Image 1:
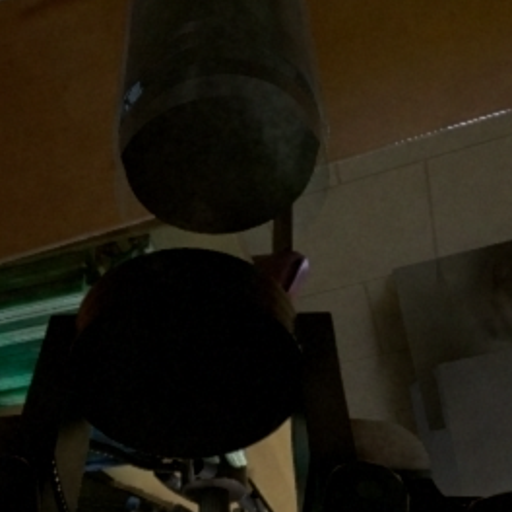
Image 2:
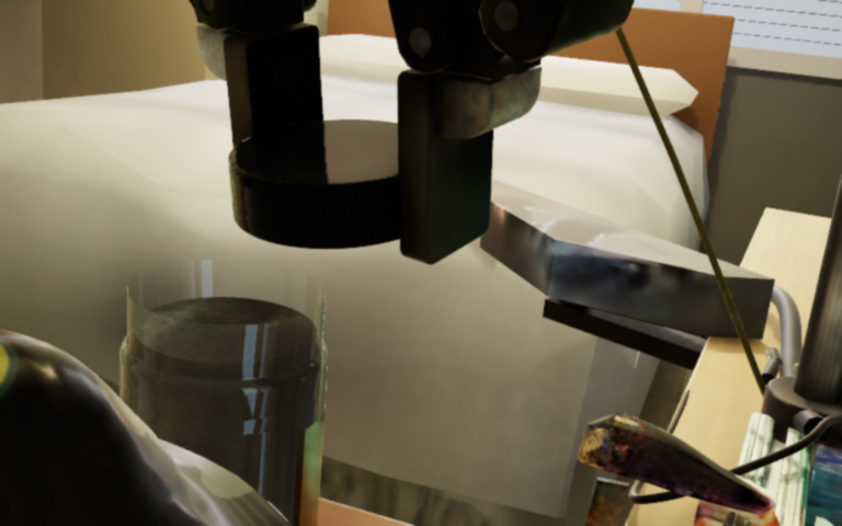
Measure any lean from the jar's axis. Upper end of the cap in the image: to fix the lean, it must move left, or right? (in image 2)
right

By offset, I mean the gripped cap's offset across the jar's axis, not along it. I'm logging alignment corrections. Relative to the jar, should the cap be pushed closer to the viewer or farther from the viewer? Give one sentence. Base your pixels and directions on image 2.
It should be pushed closer to the viewer.

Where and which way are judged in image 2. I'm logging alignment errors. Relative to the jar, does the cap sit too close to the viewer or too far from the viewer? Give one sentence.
It sits too far from the viewer.

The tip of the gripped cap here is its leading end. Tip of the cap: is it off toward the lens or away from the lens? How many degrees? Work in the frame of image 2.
Away from the lens, 7°

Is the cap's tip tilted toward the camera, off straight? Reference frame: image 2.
No.

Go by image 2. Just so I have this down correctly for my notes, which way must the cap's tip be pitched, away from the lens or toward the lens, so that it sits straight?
Toward

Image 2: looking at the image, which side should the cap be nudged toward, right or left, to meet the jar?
left

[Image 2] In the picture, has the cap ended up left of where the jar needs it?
No
